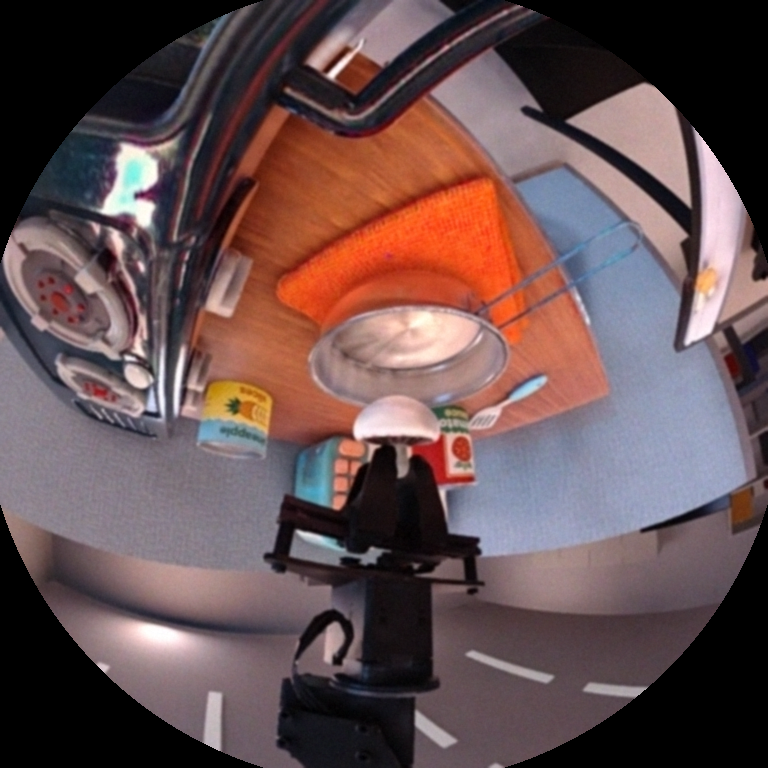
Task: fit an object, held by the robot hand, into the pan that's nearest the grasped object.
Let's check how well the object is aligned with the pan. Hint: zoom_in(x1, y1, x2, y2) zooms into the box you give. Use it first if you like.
zoom_in(210, 190, 610, 590)
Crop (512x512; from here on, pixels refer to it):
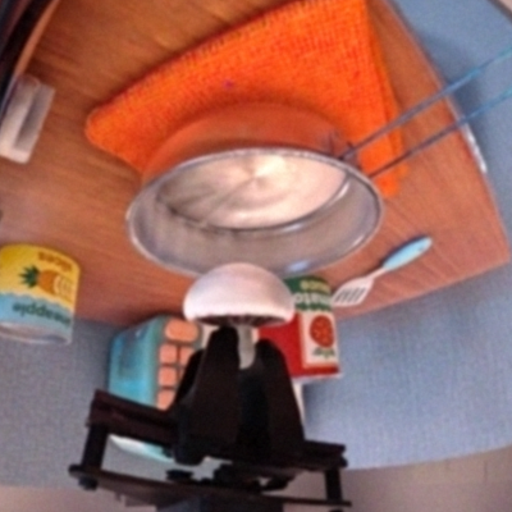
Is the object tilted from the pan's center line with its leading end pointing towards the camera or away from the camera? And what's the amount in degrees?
Towards, 7°
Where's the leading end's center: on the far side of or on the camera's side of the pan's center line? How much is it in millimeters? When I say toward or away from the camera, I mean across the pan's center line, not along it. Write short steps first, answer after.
Leading end at (239,264), pan at (253,236)
Gap along the axis ≈ 4.6 mm
Pushed straight in, it lands at (239,255)
Its miss has a component of 17.7 px away from the camera
Scale that way ≈ 1.1 px/mm
Offset = 17.7 / 1.1 = 16.1 mm
Answer: Far side, 16.1 mm
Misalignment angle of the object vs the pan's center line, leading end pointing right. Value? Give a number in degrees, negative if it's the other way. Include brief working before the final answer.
Leading end at (239,264)
30 mm back along its center line: (239,336)
If it were straight, that would be at (242,334)
The difference has a component of 4.0 px left
At about 2.51 px/mm, that's 4.0 / 2.51 = 1.6 mm
Its rear end leans asin(1.6 / 30) = 3° that way, so its leading end points right
Answer: +3
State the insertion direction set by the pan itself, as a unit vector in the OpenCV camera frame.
[-0.02, -0.90, 0.44]
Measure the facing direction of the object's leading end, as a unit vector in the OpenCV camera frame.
[0.02, -0.94, 0.33]
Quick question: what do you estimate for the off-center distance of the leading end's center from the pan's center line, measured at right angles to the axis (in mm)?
17.4 mm
